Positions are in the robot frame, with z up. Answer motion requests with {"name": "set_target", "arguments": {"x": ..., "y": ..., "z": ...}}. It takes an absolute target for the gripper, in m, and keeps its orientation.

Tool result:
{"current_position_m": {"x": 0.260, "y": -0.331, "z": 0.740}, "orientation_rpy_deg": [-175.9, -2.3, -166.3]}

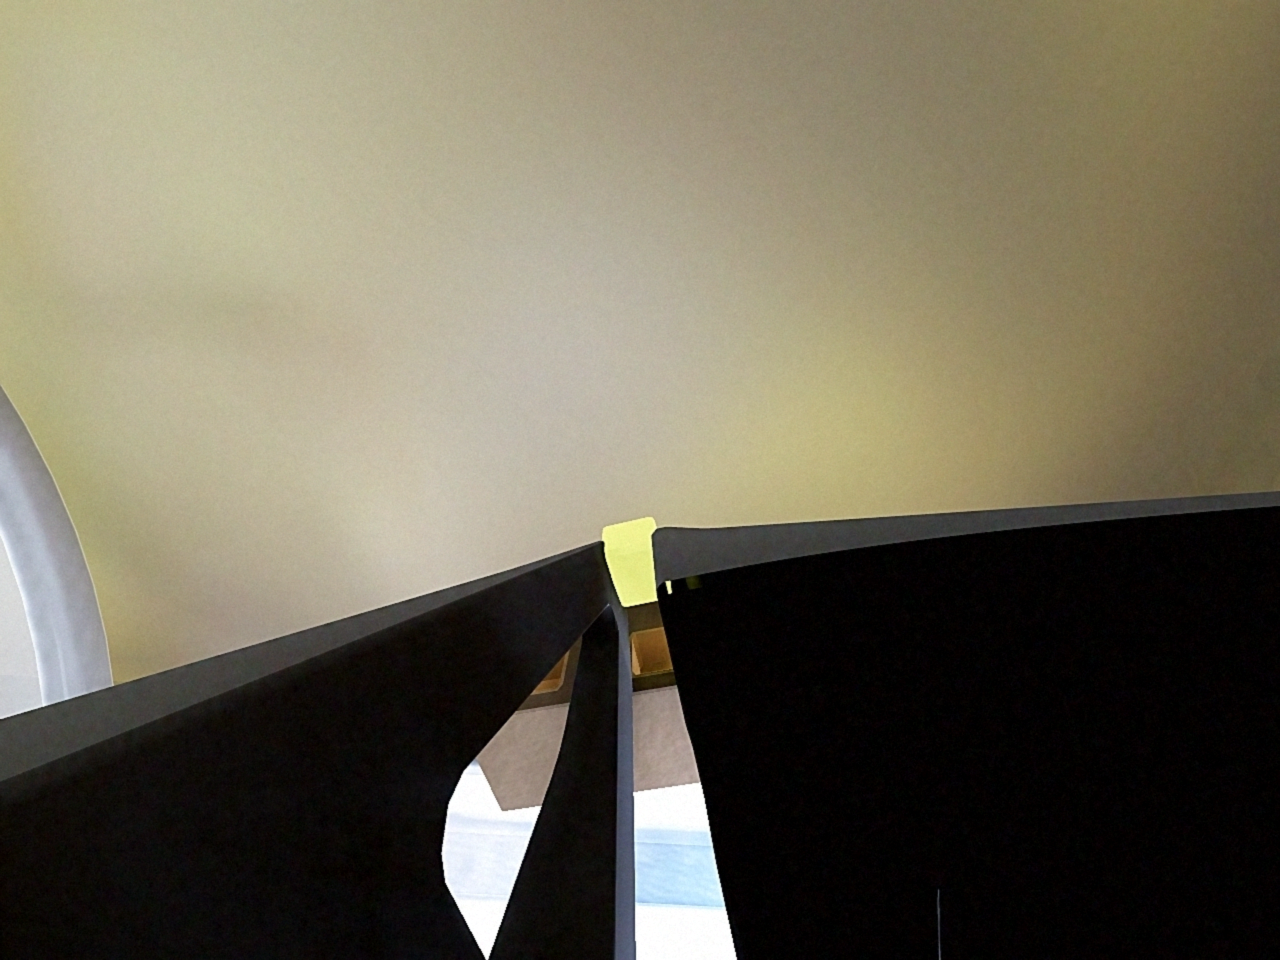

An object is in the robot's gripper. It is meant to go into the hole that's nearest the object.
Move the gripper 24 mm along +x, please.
{"name": "set_target", "arguments": {"x": 0.284, "y": -0.331, "z": 0.740}}
